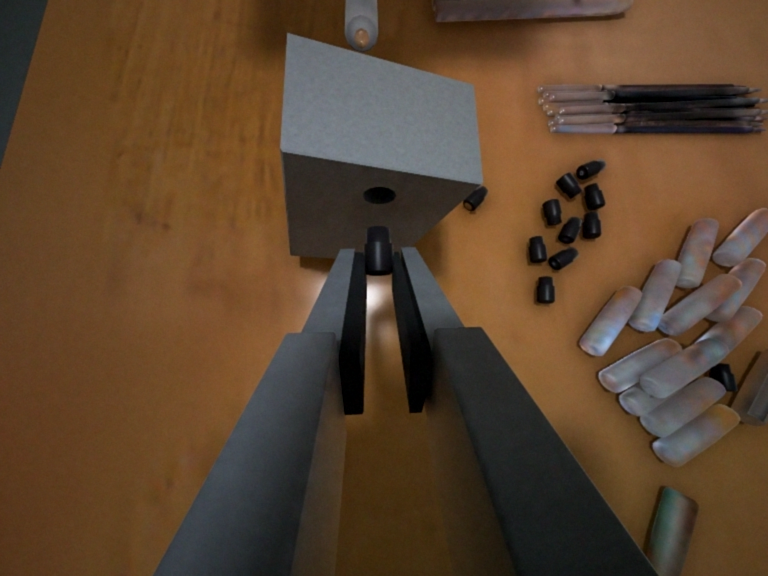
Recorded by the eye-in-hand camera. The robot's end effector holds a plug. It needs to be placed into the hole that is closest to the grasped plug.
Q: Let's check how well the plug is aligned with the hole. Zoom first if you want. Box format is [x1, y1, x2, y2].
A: [320, 170, 470, 320]
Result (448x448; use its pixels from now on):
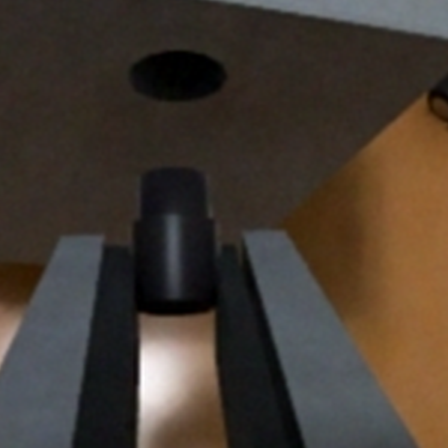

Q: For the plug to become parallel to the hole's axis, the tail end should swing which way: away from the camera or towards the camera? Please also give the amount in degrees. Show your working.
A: Leading end at (173, 177)
10 mm back along its center line: (175, 284)
If it were straight, that would be at (174, 281)
The difference has a component of 3.3 px away from the camera
At about 3.07 px/mm, that's 3.3 / 3.07 = 1.1 mm
Its tail end leans asin(1.1 / 10) = 6° that way, so its leading end points towards the camera
=> Towards, 6 degrees

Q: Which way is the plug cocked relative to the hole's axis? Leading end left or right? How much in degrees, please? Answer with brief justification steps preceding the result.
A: Leading end at (173, 177)
10 mm back along its center line: (175, 284)
If it were straight, that would be at (174, 281)
The difference has a component of 0.6 px right
At about 11.01 px/mm, that's 0.6 / 11.01 = 0.1 mm
Its tail end leans asin(0.1 / 10) = 1° that way, so its leading end points left
=> Left, 1 degree

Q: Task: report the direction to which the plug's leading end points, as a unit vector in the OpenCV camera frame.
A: [-0.02, -1.00, 0.09]

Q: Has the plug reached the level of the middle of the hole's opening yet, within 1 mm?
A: No

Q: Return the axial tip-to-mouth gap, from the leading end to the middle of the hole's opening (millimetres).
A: 9.8 mm

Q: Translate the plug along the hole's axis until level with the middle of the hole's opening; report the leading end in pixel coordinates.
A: (171, 80)
